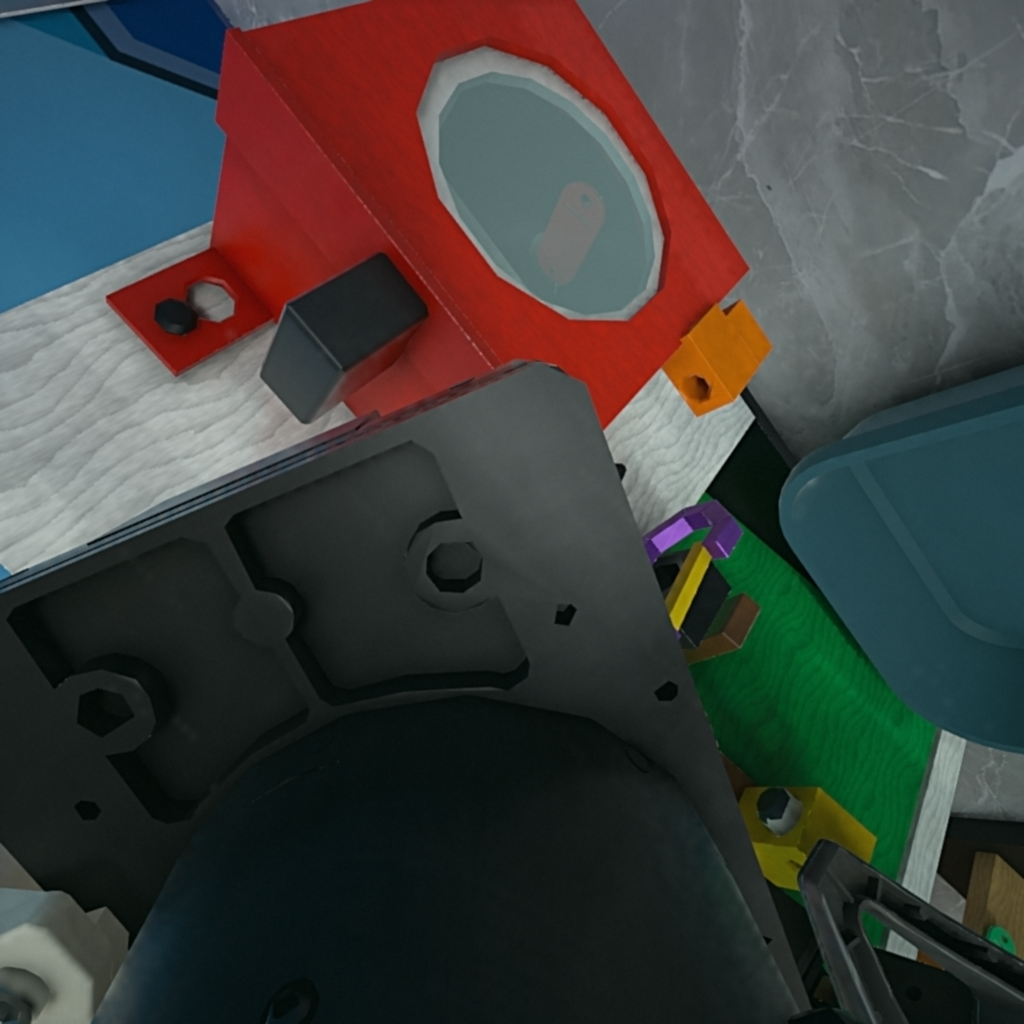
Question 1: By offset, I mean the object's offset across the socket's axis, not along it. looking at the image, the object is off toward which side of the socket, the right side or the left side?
the left side
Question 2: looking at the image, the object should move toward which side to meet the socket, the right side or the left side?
the right side
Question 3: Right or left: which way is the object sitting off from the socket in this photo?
left
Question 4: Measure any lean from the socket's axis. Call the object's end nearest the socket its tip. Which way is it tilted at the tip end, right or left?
right
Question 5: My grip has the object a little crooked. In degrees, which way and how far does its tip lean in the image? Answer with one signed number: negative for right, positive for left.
-14°
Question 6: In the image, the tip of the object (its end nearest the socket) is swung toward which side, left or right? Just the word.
right
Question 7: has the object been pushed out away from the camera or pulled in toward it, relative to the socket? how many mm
pushed out away from the camera, 1.6 mm
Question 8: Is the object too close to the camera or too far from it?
Too far
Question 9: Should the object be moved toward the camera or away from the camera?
toward the camera
